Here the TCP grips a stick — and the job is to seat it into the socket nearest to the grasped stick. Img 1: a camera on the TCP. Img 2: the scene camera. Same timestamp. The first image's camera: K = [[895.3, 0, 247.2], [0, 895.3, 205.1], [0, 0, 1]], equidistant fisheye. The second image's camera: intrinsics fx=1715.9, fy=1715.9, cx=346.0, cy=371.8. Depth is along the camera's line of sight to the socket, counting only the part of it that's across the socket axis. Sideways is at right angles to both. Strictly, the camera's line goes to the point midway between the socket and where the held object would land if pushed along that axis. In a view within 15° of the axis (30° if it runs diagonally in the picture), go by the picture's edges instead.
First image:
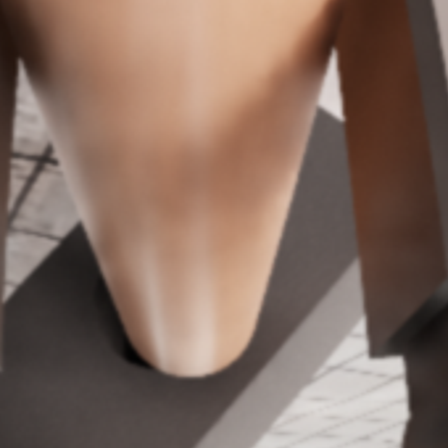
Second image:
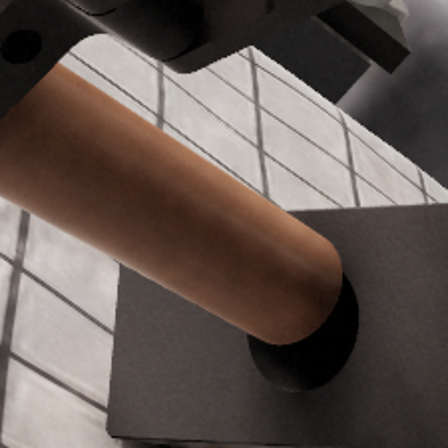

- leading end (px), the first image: (189,311)
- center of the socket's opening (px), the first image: (164,298)
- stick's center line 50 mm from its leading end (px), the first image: (186,235)
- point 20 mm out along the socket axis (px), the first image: (142,260)
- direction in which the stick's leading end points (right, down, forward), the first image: [-0.05, 0.33, 0.94]
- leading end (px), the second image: (294,289)
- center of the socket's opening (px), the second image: (301,323)
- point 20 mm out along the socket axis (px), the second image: (246,311)
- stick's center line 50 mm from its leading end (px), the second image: (148,200)
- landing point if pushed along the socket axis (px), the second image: (302,291)
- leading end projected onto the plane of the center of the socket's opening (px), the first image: (192,316)

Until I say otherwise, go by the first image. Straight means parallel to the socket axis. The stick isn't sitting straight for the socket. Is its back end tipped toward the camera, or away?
Toward

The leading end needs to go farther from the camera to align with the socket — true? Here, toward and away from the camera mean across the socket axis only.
yes

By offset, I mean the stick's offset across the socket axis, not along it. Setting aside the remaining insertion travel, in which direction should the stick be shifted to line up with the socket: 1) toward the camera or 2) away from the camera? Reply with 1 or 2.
2

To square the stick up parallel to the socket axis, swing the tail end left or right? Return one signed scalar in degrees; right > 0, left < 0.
-5.2

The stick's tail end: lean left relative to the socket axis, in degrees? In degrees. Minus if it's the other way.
-5.2

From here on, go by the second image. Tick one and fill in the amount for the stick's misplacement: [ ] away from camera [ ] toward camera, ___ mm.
Away from camera, 2 mm

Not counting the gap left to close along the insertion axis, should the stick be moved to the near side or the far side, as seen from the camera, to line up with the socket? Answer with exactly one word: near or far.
near
